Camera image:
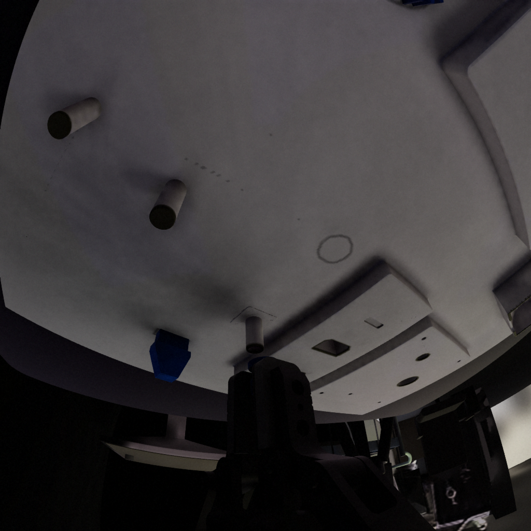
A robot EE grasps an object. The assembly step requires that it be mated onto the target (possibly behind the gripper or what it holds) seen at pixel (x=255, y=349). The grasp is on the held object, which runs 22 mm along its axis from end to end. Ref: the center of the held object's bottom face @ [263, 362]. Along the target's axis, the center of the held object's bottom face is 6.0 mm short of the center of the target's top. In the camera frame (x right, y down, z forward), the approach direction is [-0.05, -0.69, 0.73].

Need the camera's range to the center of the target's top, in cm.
12.9 cm
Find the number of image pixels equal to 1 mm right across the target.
2.2
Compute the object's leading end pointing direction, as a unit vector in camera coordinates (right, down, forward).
[-0.09, -0.73, 0.68]
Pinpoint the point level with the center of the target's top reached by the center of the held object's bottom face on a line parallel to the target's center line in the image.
[262, 350]
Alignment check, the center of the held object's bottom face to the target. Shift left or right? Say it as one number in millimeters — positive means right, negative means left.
-3.5
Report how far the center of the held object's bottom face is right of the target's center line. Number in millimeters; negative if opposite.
+3.5
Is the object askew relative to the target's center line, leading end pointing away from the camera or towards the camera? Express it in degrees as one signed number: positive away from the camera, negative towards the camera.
-3
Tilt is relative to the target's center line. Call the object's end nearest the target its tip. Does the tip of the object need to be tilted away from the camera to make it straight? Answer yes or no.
yes
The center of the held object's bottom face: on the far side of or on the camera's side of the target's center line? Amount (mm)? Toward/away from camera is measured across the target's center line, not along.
0.9 mm to the far side
